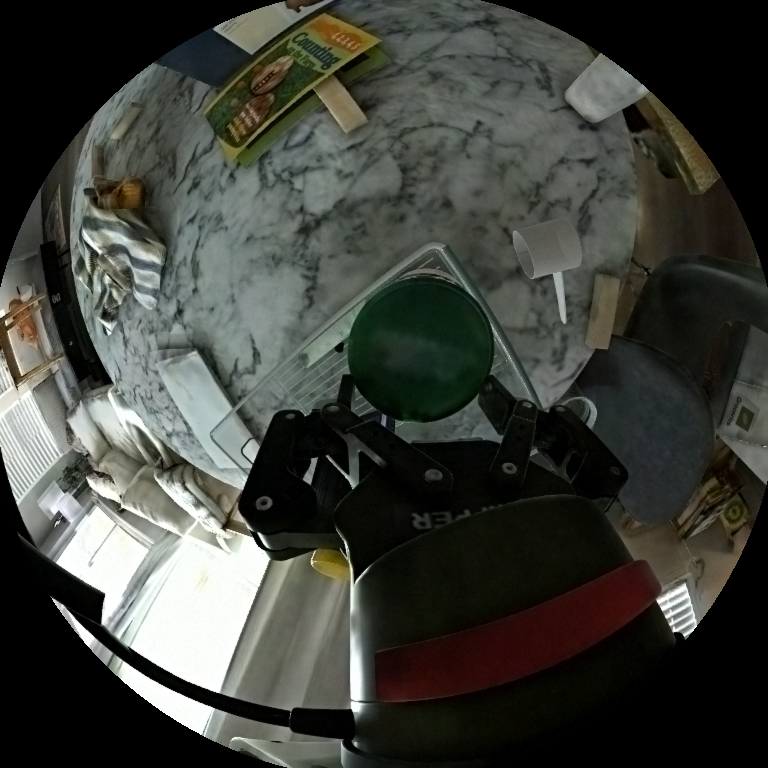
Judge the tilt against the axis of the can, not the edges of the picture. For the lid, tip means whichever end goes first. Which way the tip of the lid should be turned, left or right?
It should be turned to the right.

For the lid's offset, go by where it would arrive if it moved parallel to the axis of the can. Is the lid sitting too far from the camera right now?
No

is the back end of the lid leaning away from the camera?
no

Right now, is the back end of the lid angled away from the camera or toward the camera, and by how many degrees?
Toward the camera, 8 degrees

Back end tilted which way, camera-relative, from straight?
Toward the camera.
